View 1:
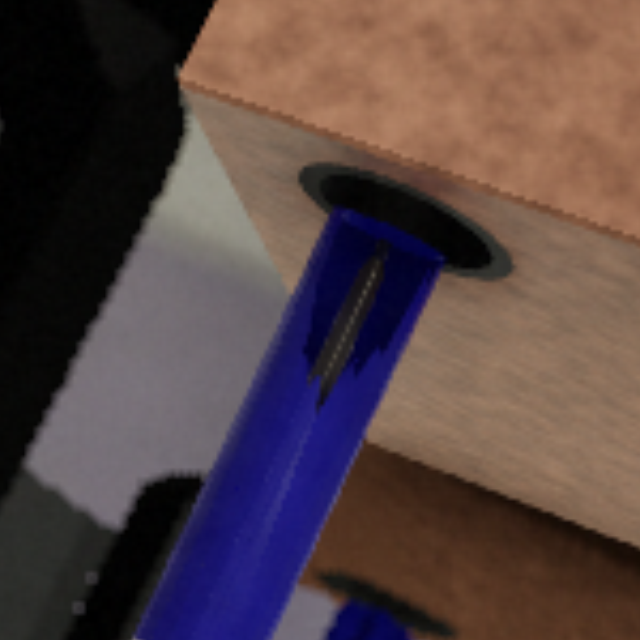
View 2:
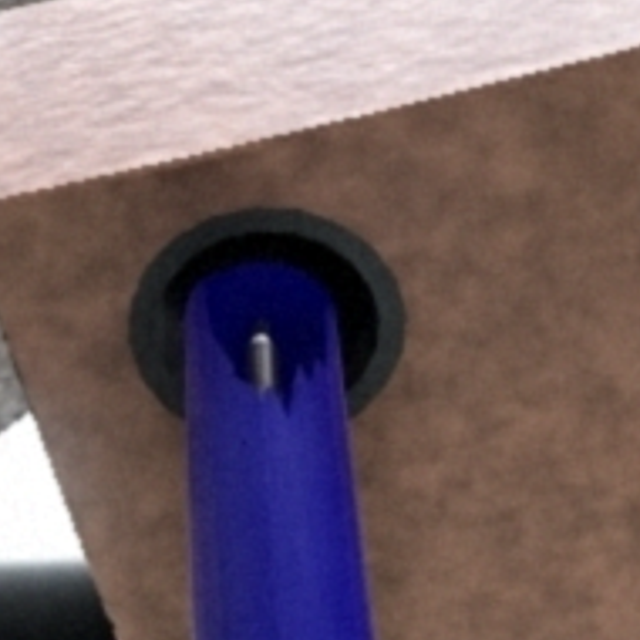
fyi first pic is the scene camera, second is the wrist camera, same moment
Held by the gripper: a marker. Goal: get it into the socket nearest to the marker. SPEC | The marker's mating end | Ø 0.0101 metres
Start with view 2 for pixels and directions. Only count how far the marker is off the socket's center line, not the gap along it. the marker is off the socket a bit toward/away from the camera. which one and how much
toward, 2.3 mm
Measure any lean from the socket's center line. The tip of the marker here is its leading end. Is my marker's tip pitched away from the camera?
No.
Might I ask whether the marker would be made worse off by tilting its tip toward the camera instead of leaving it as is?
Yes
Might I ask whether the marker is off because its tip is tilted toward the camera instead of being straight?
Yes
